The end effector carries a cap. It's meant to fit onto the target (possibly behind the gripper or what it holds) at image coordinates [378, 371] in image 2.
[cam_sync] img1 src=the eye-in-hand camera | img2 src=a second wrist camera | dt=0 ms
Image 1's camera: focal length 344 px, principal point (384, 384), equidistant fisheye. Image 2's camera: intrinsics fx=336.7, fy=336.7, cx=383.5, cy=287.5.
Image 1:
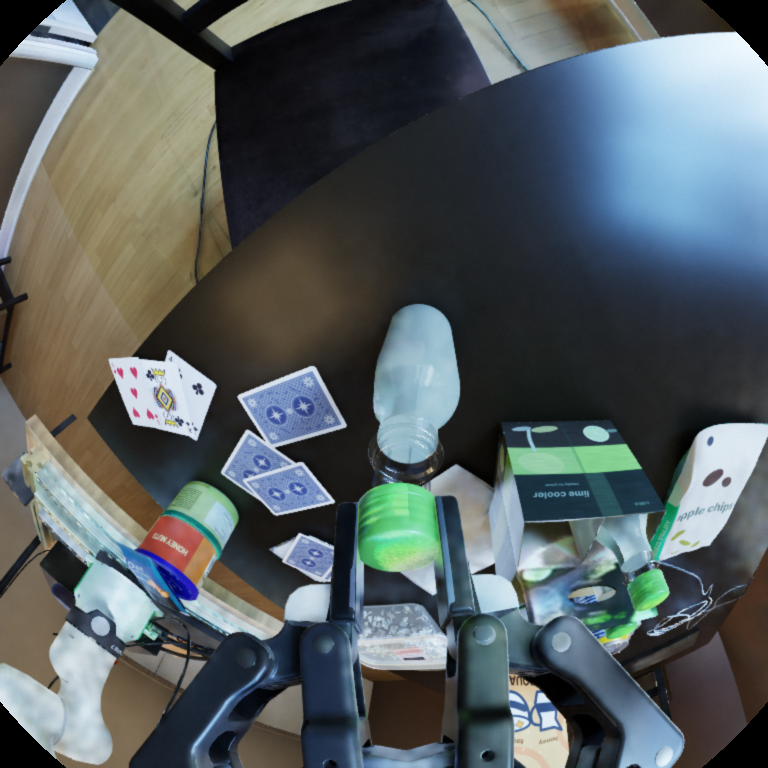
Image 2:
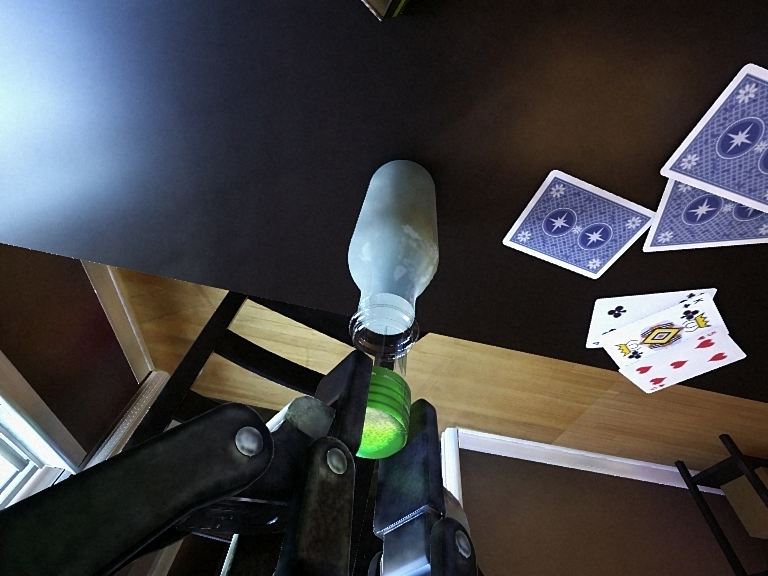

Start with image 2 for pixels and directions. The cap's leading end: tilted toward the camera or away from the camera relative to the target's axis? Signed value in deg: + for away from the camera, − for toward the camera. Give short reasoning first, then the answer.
If it were straight, the cap would be seen about 57° from end-on
It's seen about 49° from end-on
Its back end leans 57 - 49 = 8° toward the camera, so its leading end points away from the camera
Final answer: 8
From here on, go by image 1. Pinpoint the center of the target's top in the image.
(401, 492)
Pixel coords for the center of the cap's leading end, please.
(397, 507)
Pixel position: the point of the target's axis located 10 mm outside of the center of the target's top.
(398, 513)
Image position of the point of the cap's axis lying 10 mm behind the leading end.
(398, 533)
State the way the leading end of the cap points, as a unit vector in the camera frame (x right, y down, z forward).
[0.01, -0.53, 0.85]
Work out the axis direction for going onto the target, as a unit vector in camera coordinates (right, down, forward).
[0.13, -0.46, 0.88]
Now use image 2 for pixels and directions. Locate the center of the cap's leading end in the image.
(375, 391)
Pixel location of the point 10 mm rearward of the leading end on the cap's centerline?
(370, 415)
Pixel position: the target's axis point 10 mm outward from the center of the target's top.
(375, 394)
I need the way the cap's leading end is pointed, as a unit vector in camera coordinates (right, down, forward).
[0.12, -0.51, 0.85]
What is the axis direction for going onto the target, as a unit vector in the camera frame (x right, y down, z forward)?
[0.09, -0.63, 0.77]
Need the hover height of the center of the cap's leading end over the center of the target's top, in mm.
8.3
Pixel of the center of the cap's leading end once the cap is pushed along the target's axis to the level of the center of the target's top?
(377, 372)
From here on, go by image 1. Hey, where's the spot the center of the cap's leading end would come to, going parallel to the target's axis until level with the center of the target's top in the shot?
(400, 490)
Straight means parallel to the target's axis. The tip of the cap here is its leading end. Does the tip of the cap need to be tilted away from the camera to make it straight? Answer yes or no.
yes
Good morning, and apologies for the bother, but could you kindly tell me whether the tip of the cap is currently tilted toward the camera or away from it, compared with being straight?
Toward
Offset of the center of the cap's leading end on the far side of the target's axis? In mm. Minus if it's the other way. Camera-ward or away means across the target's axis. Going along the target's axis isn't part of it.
-0.9
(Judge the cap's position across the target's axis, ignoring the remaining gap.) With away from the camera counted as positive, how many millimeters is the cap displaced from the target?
-0.9 mm
